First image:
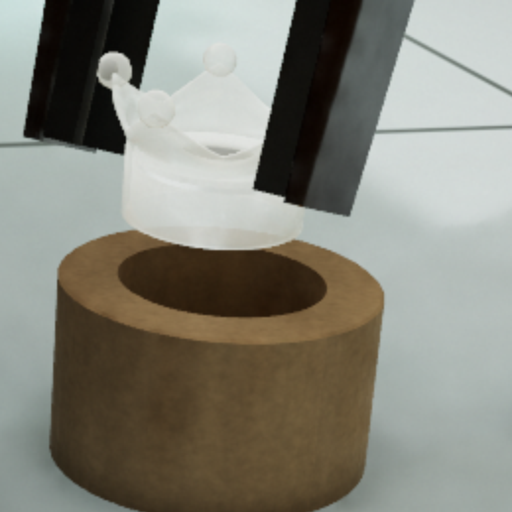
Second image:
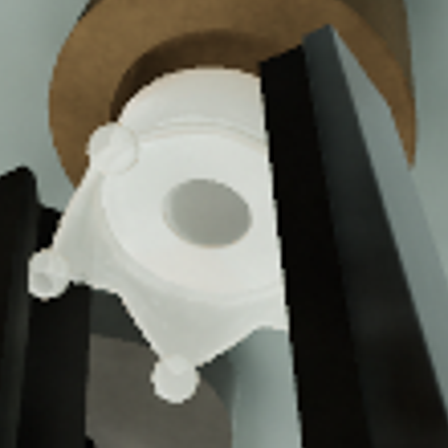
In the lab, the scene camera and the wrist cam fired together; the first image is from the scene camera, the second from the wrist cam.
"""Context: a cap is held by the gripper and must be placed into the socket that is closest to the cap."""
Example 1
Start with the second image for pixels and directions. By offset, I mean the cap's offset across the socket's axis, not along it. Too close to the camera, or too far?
Too close.
